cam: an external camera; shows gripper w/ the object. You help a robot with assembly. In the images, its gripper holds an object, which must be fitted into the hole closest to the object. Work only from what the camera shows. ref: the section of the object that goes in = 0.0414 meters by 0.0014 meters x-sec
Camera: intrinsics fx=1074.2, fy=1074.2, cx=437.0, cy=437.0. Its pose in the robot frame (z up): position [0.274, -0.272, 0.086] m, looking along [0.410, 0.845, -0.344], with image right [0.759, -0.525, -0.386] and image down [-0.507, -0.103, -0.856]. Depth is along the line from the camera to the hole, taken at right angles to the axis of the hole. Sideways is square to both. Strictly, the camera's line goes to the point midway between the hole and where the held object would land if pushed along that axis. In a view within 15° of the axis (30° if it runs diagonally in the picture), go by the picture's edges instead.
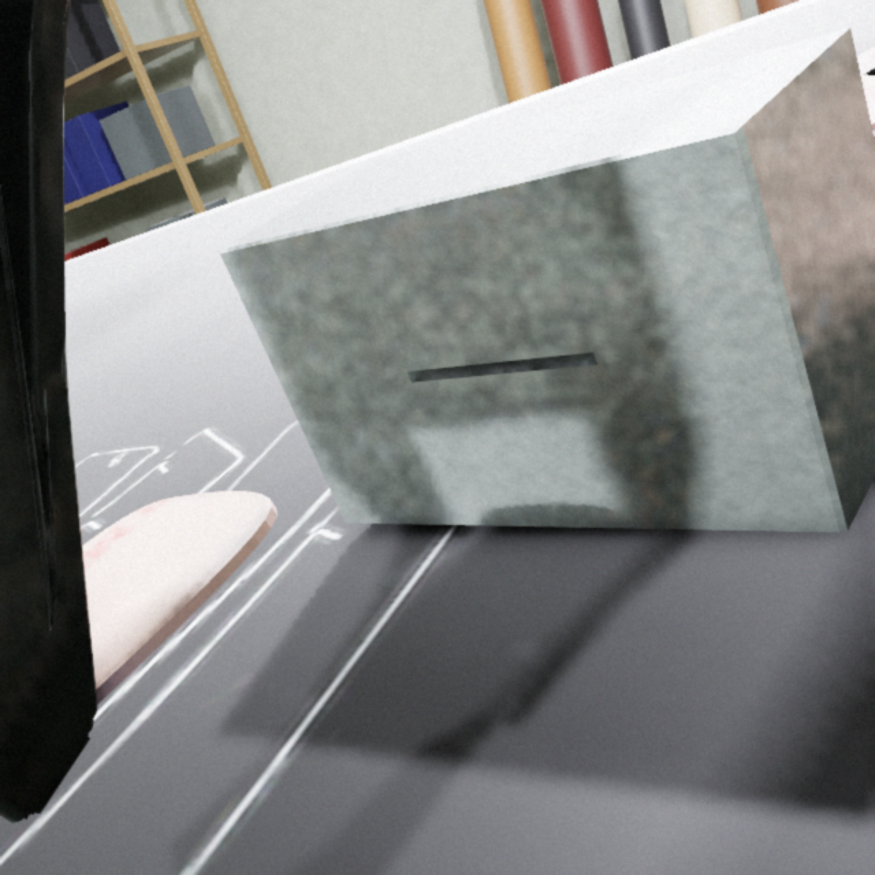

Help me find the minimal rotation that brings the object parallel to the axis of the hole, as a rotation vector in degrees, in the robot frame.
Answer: [-2, 4, 0]
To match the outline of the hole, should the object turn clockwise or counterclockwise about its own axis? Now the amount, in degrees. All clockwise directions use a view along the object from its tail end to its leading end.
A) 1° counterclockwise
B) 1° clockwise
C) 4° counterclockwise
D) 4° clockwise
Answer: D
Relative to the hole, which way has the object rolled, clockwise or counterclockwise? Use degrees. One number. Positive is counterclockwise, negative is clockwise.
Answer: 4
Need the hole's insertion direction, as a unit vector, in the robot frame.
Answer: [0.94, 0.33, 0.00]
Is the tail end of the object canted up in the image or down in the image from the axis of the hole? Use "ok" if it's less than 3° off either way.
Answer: down
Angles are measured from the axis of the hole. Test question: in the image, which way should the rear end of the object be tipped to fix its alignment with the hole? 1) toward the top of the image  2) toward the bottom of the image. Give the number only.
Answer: 1
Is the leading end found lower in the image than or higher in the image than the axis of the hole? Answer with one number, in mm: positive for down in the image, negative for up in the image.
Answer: -14.2
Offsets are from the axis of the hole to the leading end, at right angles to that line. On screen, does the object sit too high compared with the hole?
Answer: Yes
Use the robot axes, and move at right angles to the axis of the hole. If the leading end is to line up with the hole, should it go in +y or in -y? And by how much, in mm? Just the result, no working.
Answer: 2.7 mm -y
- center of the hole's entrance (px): (495, 368)
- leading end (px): (211, 496)
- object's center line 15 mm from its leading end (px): (138, 567)
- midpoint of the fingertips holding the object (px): (14, 683)
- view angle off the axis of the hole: 43°
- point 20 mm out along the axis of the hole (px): (436, 423)
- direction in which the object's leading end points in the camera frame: [0.50, -0.58, 0.64]
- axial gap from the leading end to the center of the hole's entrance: 64.1 mm
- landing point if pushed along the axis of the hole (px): (454, 300)
